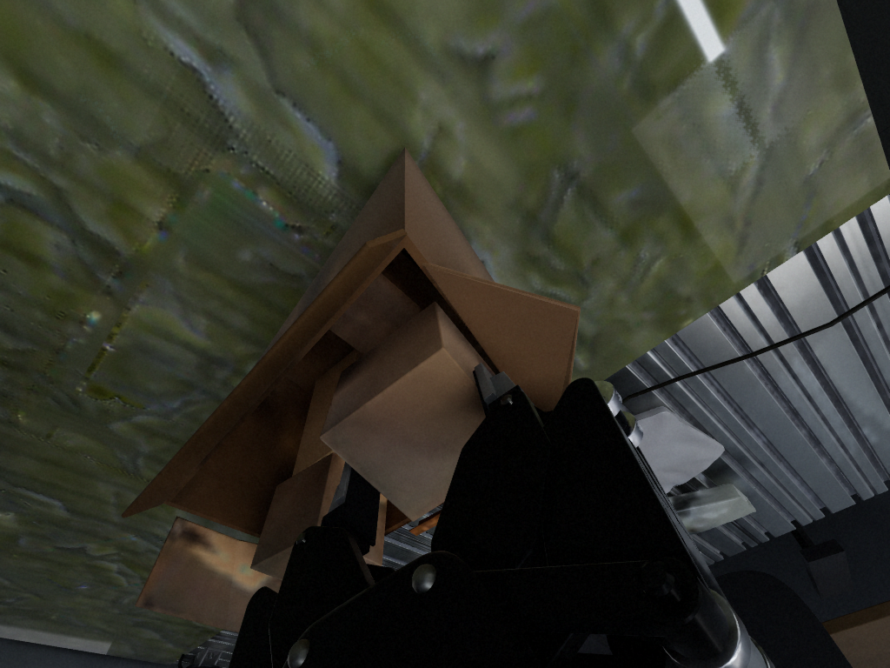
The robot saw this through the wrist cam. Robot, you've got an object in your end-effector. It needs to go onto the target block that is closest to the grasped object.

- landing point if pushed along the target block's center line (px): [419, 300]
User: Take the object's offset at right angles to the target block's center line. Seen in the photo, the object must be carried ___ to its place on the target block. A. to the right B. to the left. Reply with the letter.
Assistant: B
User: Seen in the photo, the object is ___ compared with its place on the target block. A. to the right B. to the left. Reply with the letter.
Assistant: A
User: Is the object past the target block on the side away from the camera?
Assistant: No
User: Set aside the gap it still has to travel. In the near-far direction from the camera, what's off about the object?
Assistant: It's too near the camera.
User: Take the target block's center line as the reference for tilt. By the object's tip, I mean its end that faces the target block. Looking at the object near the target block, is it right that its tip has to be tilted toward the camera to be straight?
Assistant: Yes
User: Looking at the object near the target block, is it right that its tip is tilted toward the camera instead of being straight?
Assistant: No
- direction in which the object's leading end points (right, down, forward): [-0.08, -0.38, 0.92]
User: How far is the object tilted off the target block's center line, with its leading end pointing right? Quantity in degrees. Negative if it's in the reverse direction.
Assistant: 1
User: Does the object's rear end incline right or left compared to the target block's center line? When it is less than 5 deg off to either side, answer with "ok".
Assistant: ok
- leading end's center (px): [423, 377]
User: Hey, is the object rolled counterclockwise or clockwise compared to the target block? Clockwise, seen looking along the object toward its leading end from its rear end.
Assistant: clockwise
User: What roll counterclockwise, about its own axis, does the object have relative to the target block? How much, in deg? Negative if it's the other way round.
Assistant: -5
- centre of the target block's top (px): [377, 321]
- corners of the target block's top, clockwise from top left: [317, 322], [377, 269], [436, 320], [377, 366]
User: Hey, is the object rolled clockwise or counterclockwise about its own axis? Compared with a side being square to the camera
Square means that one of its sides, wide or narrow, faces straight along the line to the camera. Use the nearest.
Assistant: counterclockwise
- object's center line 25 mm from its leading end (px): [424, 402]
